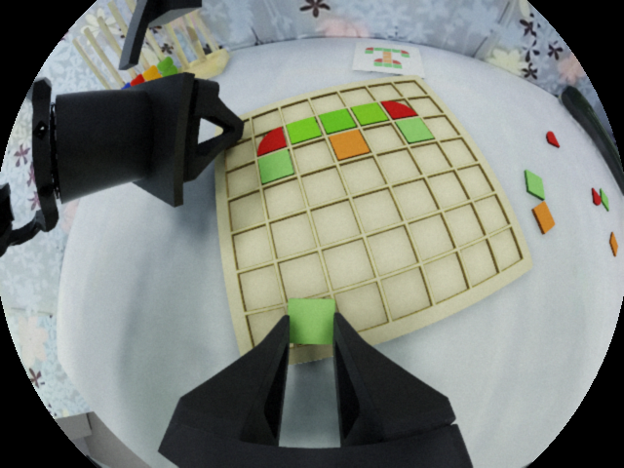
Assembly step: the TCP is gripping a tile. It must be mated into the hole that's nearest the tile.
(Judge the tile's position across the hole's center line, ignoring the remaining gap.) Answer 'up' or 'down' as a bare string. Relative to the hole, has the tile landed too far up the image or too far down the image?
up
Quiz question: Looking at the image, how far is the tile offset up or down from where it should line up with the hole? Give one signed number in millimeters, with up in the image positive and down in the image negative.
+2 mm
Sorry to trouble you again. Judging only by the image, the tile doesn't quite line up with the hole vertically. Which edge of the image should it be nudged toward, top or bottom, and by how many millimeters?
Bottom, 2 mm
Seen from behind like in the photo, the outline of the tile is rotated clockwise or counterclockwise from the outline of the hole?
clockwise
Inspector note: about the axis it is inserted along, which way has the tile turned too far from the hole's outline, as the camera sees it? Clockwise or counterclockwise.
clockwise
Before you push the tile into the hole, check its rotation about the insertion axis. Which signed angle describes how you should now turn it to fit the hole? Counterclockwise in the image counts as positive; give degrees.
+16°
